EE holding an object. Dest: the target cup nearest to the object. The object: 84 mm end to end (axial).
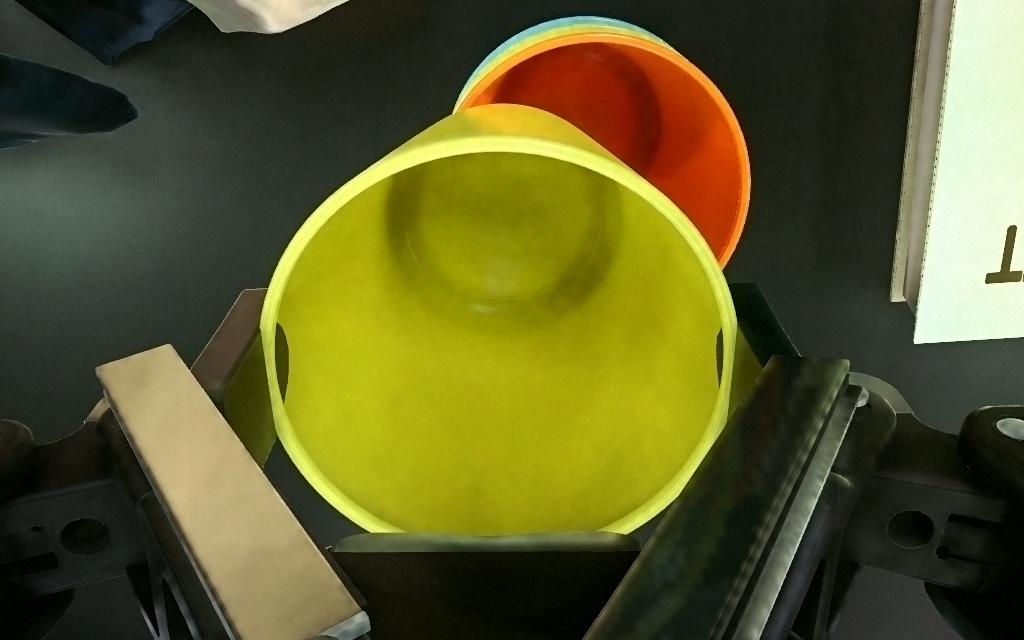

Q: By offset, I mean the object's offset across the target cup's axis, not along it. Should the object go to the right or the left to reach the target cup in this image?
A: The right
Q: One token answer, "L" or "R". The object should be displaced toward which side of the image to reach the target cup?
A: R
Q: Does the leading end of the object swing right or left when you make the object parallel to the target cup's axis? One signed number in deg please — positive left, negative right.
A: -0.4
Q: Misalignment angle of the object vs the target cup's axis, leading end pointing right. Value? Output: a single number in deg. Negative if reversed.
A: -0.4
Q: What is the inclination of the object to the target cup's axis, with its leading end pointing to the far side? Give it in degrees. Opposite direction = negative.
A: -0.6
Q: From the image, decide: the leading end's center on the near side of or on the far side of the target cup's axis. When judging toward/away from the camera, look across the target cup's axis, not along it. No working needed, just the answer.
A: far side
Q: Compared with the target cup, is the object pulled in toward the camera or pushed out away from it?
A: Pushed out
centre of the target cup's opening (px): [591, 197]
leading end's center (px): [503, 216]
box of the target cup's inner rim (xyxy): [442, 42, 742, 333]
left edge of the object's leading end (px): [399, 227]
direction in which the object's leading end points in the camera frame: [0.00, -0.41, 0.91]
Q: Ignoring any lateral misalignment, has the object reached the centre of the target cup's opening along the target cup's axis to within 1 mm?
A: yes
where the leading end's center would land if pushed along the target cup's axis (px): [503, 215]
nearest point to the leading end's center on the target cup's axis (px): [591, 198]
